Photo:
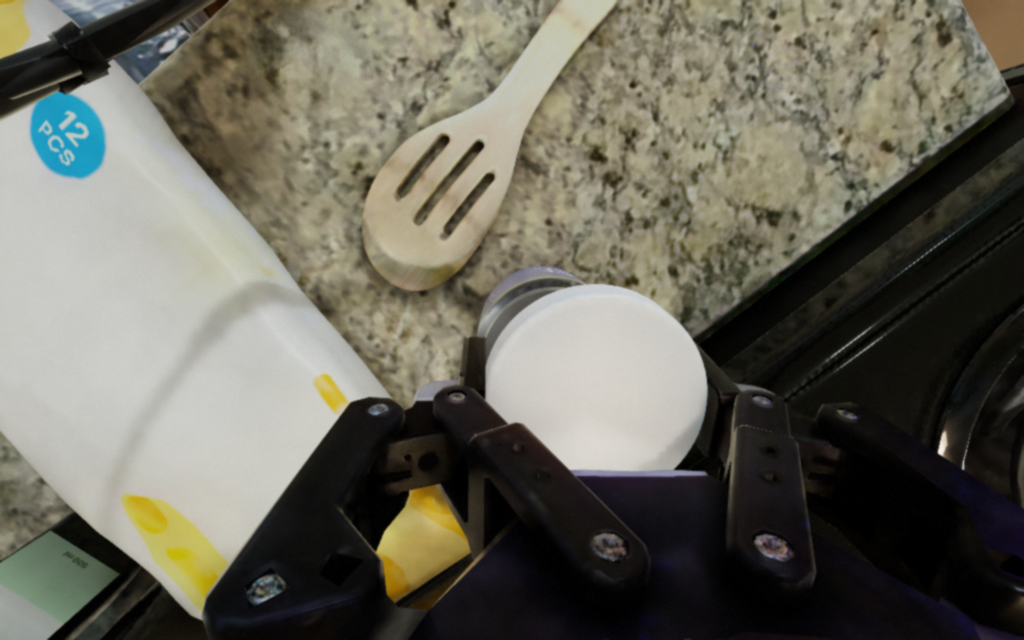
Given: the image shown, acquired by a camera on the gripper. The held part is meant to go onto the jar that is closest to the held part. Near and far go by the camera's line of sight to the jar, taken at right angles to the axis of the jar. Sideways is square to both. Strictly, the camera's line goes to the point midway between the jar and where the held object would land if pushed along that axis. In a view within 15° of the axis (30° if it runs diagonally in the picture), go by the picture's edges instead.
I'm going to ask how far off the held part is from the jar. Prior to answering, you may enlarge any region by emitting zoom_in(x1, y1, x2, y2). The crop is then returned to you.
zoom_in(450, 230, 780, 560)
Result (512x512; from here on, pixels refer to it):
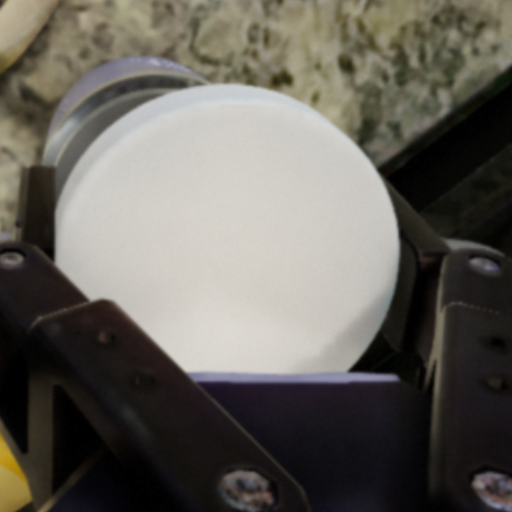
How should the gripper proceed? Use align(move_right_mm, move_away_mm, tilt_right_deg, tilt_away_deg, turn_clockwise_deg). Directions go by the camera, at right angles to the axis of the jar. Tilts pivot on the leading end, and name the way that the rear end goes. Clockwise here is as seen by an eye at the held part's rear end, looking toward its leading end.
align(-6.0, 0.0, 1, -5, 0)
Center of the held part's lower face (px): x=216, y=248
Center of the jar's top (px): x=165, y=211
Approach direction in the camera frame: [-0.04, -0.18, 0.98]
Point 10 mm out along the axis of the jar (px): x=171, y=223
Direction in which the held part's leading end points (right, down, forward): [-0.06, -0.26, 0.96]
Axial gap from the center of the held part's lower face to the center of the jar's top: 37 mm
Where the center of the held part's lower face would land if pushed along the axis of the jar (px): x=187, y=200
